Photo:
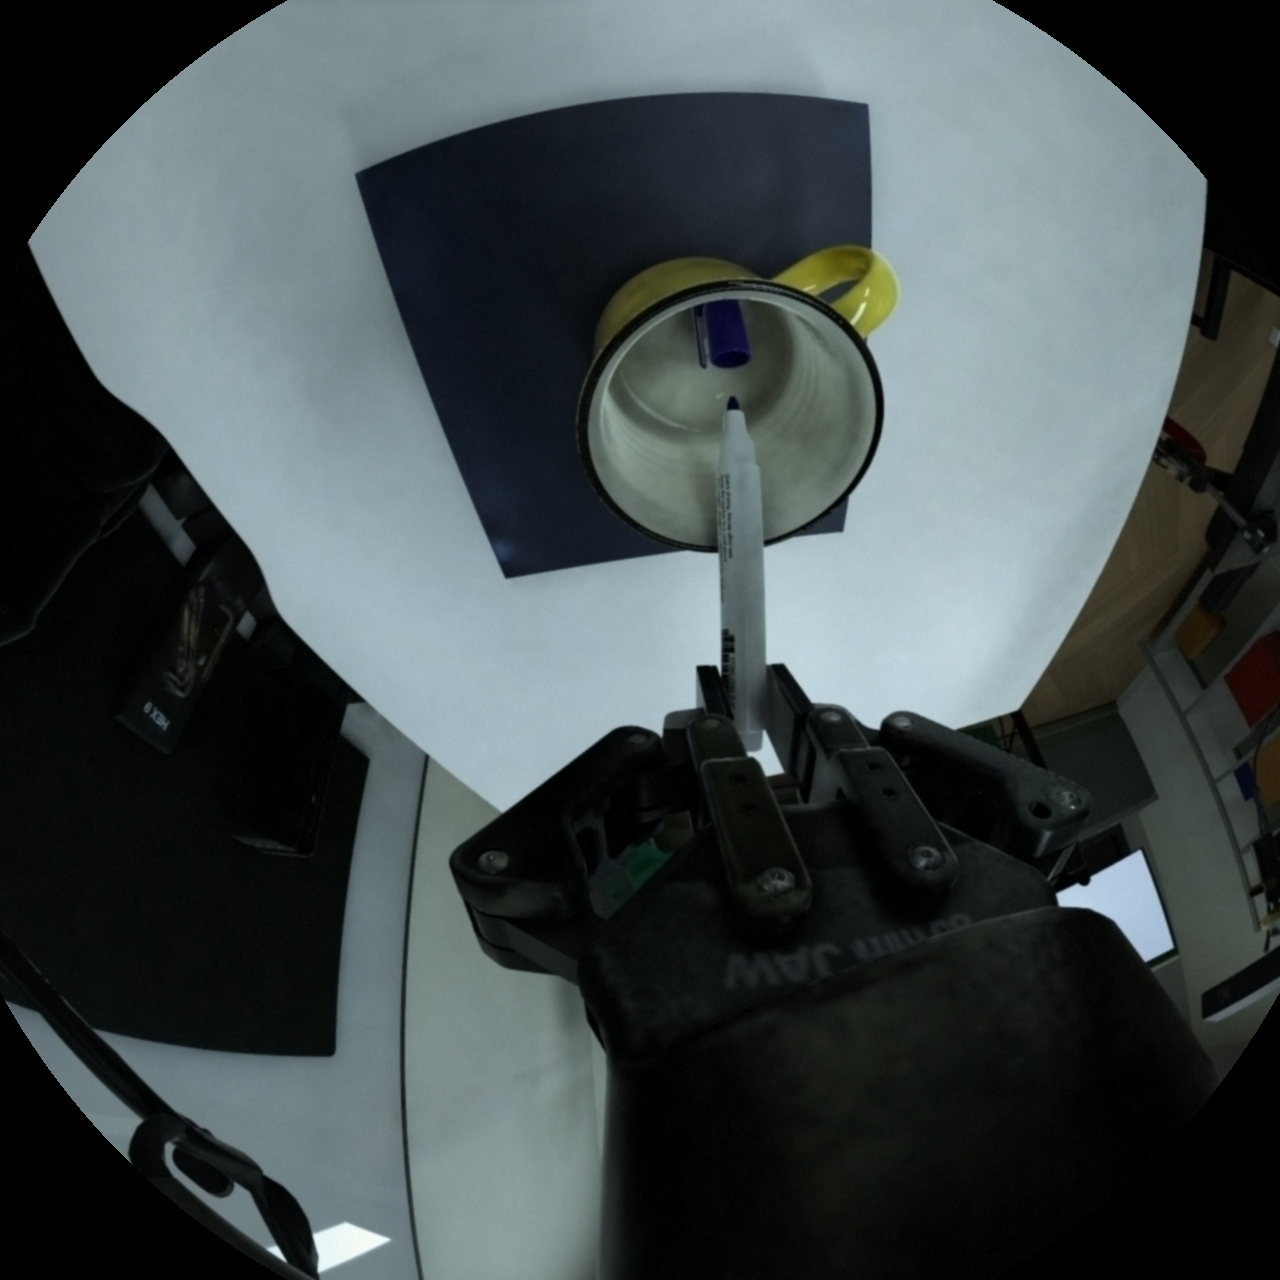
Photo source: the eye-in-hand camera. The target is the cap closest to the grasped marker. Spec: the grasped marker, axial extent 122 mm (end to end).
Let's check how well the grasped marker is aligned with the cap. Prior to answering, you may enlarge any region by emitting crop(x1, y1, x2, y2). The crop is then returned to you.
crop(660, 300, 840, 480)
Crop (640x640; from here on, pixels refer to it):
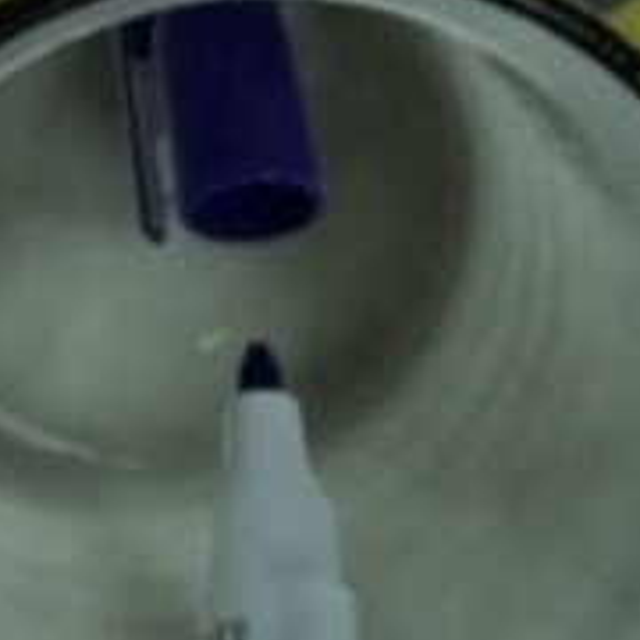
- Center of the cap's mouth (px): (253, 212)
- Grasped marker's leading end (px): (256, 342)
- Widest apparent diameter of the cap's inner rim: 126 px
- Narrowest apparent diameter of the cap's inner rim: 57 px
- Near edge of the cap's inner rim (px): (248, 182)
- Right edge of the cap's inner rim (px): (316, 204)
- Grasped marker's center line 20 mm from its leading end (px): (269, 520)
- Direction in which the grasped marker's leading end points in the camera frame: [-0.01, -1.00, 0.02]
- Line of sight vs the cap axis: 62°
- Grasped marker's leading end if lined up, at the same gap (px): (277, 353)
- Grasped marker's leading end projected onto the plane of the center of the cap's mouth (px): (233, 199)
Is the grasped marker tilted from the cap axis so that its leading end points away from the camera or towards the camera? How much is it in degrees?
5° away
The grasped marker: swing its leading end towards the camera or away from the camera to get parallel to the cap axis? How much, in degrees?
5° towards
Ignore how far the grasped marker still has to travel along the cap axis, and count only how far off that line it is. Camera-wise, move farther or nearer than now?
Farther
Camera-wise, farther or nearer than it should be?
Nearer
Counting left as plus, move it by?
-1.9 mm
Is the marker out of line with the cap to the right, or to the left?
left
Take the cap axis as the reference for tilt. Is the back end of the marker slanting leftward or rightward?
It slants leftward.
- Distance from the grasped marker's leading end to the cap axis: 4.0 mm
